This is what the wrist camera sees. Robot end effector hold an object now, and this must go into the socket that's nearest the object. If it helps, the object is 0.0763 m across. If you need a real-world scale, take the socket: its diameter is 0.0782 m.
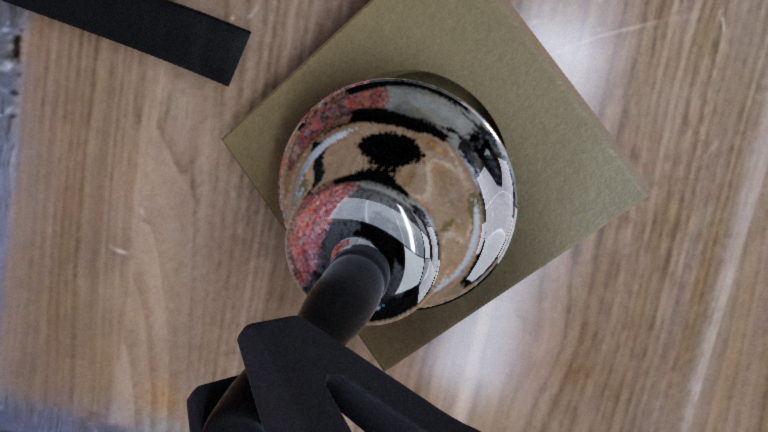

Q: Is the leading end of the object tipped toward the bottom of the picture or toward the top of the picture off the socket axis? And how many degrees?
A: Up, 13.0 degrees
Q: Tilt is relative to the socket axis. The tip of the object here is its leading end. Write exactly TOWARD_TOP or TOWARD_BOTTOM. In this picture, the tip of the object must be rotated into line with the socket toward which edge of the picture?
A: TOWARD_BOTTOM
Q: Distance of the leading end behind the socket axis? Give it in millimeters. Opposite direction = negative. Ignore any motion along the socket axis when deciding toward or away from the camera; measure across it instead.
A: -9.6
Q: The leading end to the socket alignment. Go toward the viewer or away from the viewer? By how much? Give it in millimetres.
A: Away, 9.6 mm
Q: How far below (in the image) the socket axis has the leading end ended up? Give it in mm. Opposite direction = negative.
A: +6.2
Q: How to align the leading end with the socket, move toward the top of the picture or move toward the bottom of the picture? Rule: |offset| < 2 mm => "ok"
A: Up
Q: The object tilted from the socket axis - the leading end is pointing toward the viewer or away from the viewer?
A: Away
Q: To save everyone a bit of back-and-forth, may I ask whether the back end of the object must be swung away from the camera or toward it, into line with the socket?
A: Away
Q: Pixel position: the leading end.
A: [395, 198]
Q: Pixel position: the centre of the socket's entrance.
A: [405, 176]
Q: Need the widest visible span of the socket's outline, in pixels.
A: 209 px
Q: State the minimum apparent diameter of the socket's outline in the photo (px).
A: 196 px
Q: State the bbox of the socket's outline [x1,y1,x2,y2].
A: [311, 70, 509, 278]
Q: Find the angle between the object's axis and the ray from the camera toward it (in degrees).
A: 21.7 degrees
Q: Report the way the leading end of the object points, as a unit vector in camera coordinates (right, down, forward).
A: [0.21, -0.34, 0.92]
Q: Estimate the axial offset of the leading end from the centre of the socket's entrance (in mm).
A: 43.0 mm
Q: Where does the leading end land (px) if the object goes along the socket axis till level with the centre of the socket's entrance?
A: [434, 184]
